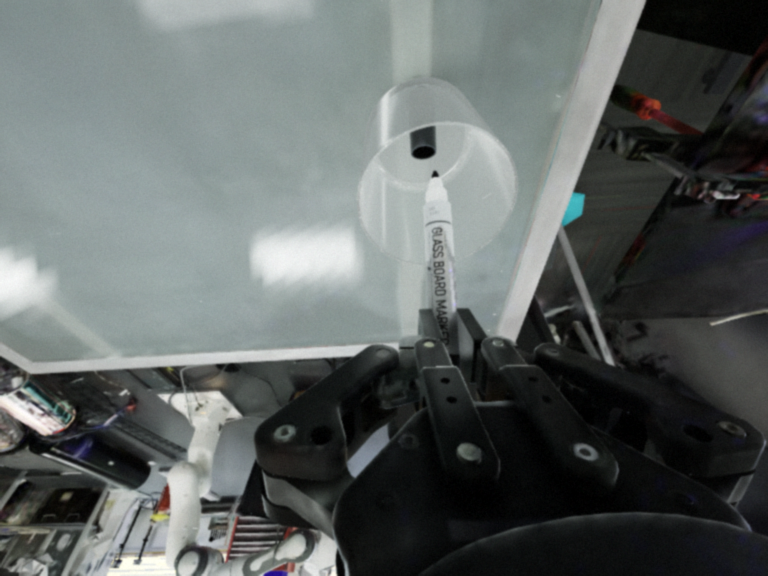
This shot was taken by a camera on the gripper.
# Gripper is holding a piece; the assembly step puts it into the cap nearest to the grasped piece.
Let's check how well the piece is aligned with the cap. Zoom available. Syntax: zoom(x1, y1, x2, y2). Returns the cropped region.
zoom(390, 110, 490, 210)
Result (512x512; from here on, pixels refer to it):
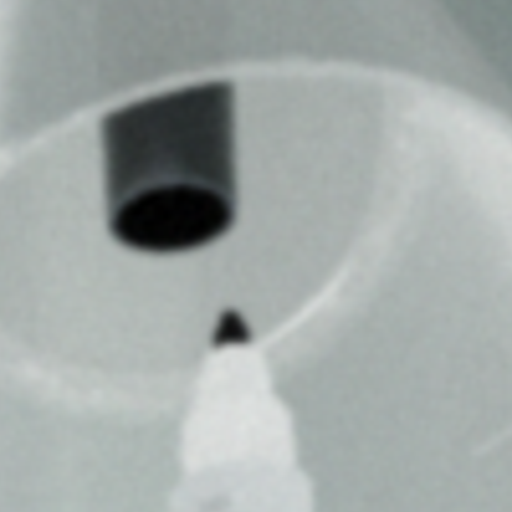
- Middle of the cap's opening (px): (172, 218)
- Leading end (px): (230, 311)
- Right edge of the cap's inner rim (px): (229, 211)
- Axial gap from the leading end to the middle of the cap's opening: 11.4 mm
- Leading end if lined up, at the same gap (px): (176, 308)
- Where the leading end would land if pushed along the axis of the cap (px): (225, 222)
